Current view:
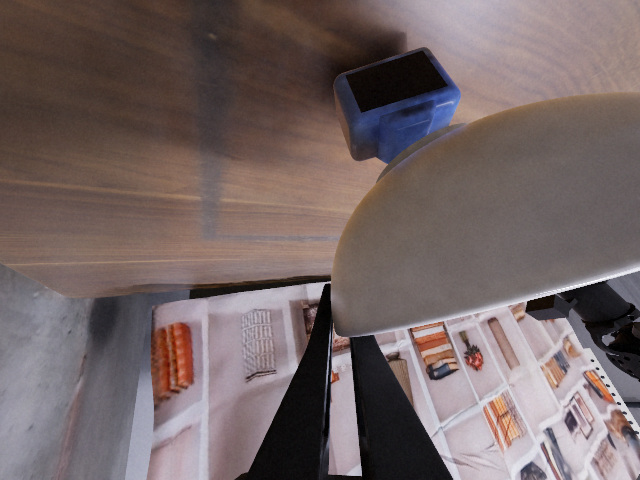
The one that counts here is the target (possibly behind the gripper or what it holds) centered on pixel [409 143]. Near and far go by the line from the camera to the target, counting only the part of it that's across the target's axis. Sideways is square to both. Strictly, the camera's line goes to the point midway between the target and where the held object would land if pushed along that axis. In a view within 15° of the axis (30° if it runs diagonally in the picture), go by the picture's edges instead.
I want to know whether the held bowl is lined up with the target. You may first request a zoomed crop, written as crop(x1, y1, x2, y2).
crop(260, 60, 540, 340)
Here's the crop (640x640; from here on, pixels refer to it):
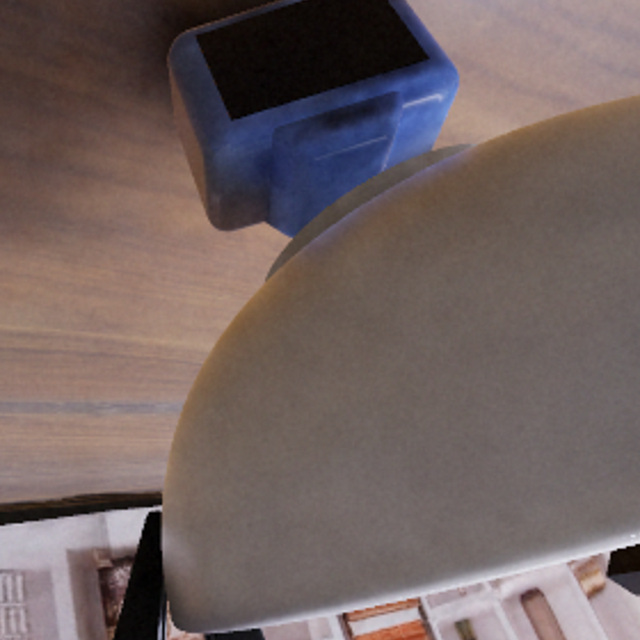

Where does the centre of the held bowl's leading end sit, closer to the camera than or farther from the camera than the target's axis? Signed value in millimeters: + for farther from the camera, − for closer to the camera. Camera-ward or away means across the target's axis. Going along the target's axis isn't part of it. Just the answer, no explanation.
-5

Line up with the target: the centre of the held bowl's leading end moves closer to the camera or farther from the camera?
farther

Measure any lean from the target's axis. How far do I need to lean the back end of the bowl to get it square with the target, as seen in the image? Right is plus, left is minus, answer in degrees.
-2°

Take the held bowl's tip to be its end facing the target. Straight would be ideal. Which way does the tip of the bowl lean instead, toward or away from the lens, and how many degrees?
Toward the lens, 7°

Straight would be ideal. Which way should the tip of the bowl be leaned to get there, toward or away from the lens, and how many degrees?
Away from the lens, 7°
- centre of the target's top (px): [341, 191]
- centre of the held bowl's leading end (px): [374, 246]
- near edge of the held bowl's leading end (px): [346, 192]
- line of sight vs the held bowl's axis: 65°
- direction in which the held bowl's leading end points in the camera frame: [-0.30, -0.89, 0.33]
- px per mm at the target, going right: 4.4

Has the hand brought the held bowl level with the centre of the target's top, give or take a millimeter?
no
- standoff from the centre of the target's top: 23 mm
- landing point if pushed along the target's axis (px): [338, 178]
